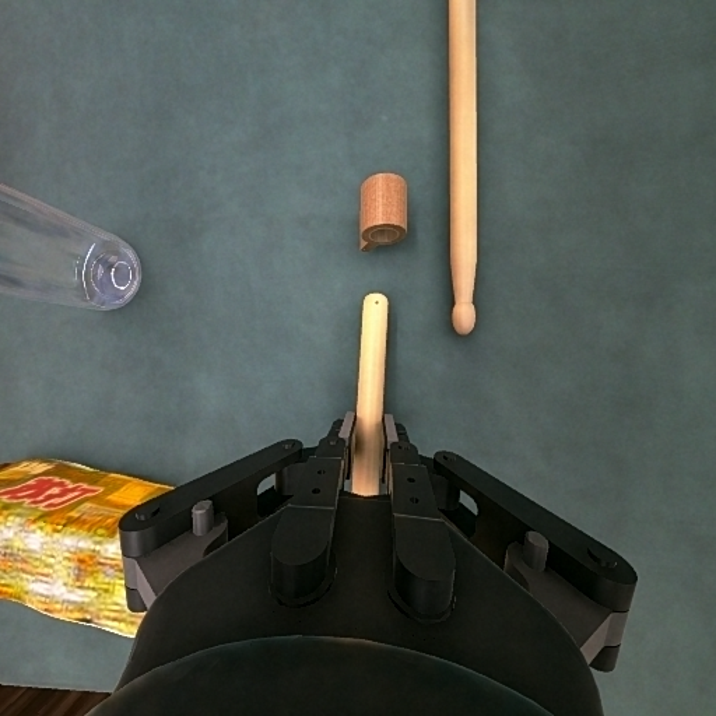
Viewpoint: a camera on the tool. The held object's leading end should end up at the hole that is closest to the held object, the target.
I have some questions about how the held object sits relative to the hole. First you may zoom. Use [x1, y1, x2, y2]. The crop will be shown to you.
[290, 210, 490, 410]
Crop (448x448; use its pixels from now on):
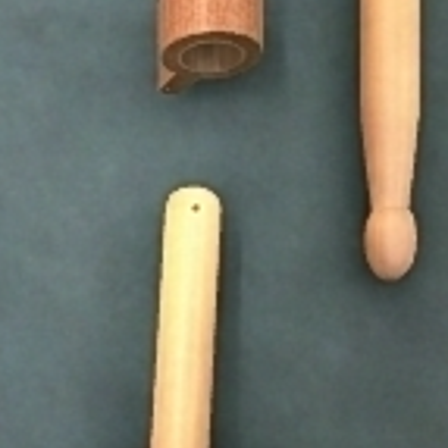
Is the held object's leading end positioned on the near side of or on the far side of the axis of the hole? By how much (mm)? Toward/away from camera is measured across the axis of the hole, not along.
far side, 6.0 mm
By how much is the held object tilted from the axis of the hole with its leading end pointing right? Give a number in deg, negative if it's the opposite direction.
3
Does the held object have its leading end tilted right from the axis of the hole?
yes
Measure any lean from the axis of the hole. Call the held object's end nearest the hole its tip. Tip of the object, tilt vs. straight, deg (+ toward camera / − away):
-6°
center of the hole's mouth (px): [211, 57]
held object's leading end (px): [194, 189]
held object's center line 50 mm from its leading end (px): [184, 372]
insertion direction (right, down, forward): [-0.01, -1.00, -0.02]
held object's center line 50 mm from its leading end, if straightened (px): [195, 371]
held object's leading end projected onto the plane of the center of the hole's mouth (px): [193, 68]
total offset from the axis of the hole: 7.6 mm
